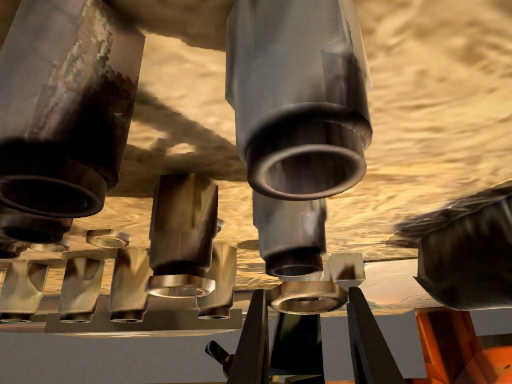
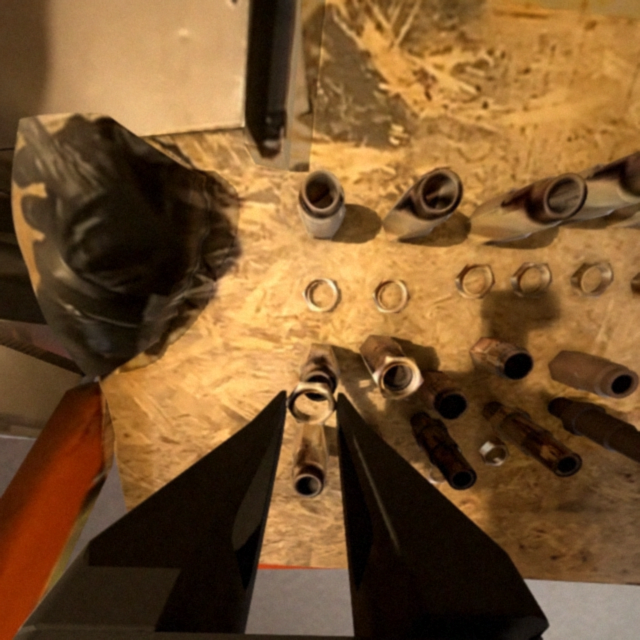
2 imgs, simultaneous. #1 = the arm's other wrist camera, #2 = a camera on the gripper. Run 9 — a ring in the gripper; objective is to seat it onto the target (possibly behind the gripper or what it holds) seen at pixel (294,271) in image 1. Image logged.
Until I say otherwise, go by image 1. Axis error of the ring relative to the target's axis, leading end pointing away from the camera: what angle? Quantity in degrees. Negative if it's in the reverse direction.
7

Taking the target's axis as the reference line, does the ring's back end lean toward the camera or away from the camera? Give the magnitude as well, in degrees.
Toward, 7 deg

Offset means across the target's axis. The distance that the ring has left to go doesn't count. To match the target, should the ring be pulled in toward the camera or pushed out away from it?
Pushed out

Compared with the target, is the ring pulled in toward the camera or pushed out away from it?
Pulled in

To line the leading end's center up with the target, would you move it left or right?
Left

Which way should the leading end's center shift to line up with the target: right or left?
Left

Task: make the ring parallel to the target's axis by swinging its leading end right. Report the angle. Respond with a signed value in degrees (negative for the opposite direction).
-1

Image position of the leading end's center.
(306, 293)

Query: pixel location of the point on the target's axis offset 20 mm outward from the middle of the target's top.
(298, 329)

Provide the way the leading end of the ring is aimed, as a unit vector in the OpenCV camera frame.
[0.01, -0.84, 0.55]

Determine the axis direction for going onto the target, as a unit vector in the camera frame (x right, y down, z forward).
[-0.02, -0.90, 0.44]

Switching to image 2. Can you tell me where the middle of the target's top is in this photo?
(318, 385)

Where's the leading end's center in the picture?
(311, 401)

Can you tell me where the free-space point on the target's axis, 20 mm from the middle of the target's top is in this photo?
(318, 407)

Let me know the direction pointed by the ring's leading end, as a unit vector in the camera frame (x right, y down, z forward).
[0.00, -0.31, 0.95]

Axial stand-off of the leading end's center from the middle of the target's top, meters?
0.0088 m

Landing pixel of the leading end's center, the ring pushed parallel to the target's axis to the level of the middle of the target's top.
(312, 392)

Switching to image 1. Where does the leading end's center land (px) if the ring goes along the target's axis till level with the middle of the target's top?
(304, 268)
